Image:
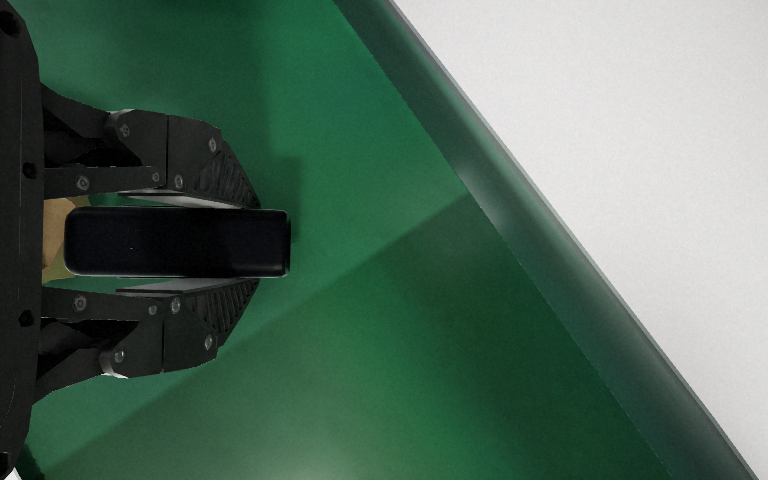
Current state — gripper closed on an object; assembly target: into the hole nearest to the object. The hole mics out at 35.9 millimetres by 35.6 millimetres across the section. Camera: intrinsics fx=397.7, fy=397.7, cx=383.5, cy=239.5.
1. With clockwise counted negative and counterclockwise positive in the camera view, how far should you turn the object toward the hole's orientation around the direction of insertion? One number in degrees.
-9°

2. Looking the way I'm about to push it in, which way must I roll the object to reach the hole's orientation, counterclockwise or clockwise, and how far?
Clockwise, 9°.

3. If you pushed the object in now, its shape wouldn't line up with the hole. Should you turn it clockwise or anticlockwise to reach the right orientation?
Turn it clockwise.

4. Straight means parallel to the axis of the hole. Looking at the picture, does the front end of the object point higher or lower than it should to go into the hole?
lower

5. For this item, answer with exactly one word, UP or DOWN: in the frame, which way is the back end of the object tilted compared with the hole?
UP

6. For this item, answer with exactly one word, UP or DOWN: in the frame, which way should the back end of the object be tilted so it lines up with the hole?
DOWN

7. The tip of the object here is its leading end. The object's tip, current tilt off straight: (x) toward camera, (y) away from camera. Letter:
y

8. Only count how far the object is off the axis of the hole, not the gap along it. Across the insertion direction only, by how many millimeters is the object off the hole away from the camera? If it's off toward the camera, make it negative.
+10 mm
